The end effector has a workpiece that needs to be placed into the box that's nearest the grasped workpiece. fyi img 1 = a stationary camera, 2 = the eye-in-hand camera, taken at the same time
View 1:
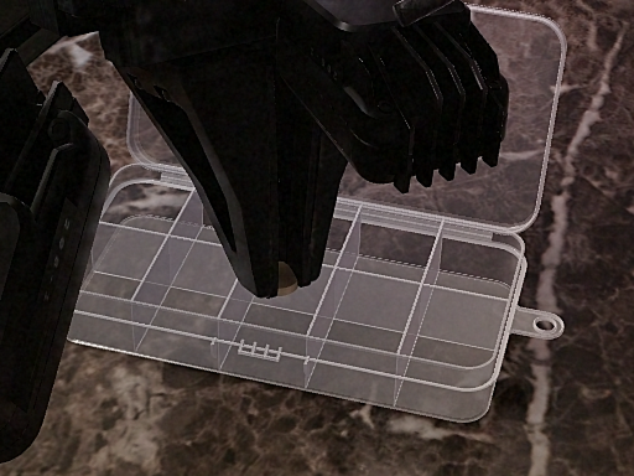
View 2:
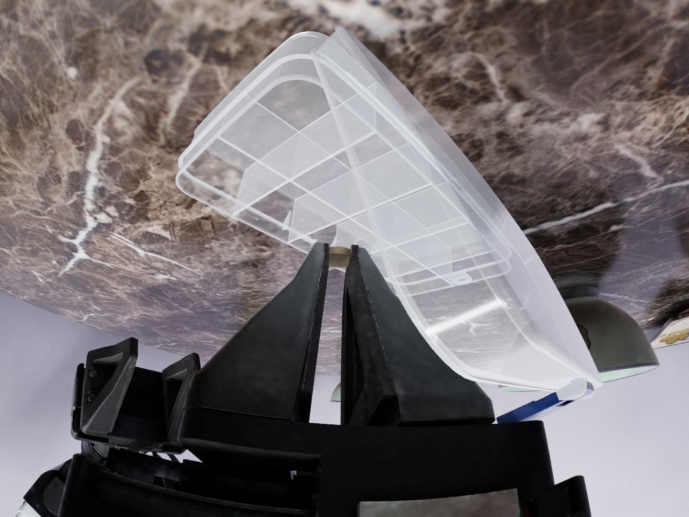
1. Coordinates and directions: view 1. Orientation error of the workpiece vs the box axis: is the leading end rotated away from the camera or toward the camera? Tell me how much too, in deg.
Toward, 1 degree

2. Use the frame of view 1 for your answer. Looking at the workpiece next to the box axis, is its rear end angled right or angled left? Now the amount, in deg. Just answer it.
0 degrees

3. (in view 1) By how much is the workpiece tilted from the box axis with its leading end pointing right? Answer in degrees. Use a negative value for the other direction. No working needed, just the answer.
0

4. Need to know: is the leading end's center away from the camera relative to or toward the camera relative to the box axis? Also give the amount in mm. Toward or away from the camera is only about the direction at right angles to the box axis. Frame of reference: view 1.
0 mm

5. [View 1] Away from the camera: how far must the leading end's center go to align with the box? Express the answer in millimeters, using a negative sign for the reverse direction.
0

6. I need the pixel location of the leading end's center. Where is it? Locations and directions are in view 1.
(277, 286)

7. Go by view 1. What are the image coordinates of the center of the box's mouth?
(278, 292)

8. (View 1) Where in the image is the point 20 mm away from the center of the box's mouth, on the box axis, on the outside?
(278, 235)

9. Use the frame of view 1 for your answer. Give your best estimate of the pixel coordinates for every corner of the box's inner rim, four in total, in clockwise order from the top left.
(251, 252), (333, 267), (305, 335), (219, 318)

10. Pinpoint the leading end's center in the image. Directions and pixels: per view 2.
(338, 250)

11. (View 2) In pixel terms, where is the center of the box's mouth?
(339, 244)

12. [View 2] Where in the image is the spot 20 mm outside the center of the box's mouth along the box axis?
(336, 295)

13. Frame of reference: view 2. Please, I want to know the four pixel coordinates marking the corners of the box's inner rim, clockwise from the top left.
(289, 243), (348, 218), (392, 246), (333, 264)

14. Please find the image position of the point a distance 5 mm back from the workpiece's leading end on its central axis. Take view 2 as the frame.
(337, 262)

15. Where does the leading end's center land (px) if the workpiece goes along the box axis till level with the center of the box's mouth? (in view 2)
(339, 244)

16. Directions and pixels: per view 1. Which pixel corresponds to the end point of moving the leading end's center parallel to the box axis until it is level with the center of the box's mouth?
(277, 293)

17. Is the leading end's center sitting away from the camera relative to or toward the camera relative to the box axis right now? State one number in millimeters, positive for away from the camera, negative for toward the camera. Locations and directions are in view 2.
0

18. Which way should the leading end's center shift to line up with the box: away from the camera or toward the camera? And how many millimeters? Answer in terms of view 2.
0 mm
